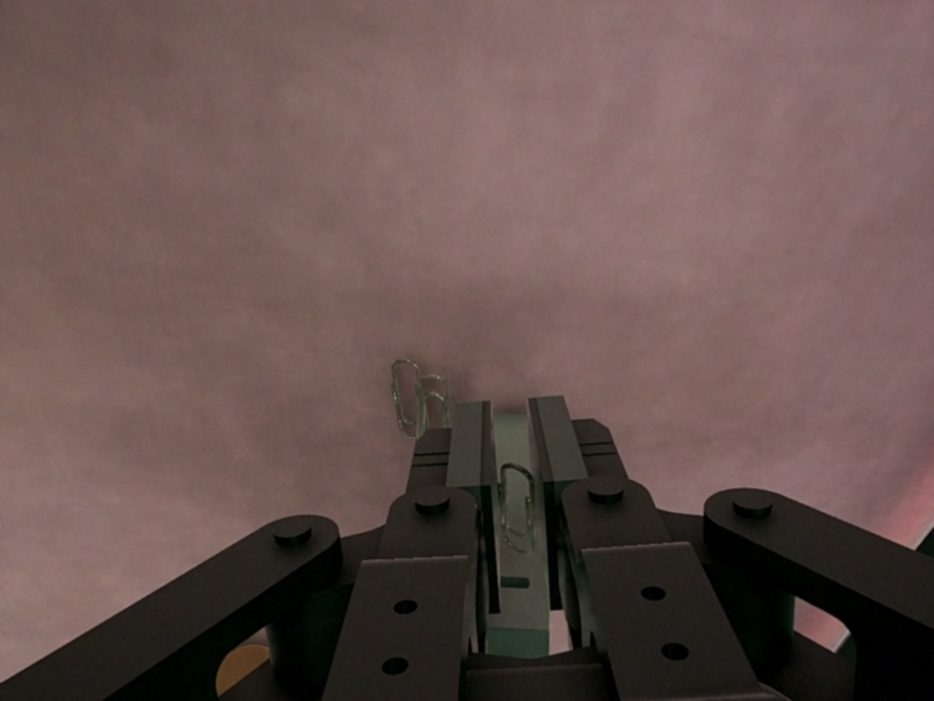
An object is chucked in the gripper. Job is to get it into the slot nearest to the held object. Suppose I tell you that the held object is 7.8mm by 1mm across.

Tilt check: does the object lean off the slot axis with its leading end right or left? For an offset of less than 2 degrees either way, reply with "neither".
neither

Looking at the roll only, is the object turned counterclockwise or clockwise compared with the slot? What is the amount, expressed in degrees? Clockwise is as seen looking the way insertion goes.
clockwise, 25 degrees

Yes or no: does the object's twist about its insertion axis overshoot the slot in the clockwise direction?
Yes

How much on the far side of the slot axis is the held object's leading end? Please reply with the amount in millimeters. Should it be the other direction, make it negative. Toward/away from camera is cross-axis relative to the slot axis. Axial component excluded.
0.3

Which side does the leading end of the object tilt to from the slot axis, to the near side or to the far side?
far side

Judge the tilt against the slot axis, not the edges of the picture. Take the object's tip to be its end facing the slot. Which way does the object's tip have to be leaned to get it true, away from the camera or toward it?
Toward

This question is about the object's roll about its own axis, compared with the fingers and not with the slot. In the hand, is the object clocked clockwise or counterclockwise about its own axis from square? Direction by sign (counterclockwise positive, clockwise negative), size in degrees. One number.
-31

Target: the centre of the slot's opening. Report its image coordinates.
[507, 582]

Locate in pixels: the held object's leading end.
[519, 551]

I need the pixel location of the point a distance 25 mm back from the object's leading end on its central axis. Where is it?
[515, 476]

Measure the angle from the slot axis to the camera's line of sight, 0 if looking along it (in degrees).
33 degrees

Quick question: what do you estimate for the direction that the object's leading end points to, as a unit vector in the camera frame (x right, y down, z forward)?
[0.07, 0.71, 0.70]

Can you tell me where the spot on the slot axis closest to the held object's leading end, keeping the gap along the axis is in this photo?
[506, 552]

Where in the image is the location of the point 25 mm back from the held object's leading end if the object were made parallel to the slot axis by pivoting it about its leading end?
[517, 470]

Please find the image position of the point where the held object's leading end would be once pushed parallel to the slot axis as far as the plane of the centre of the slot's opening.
[519, 580]
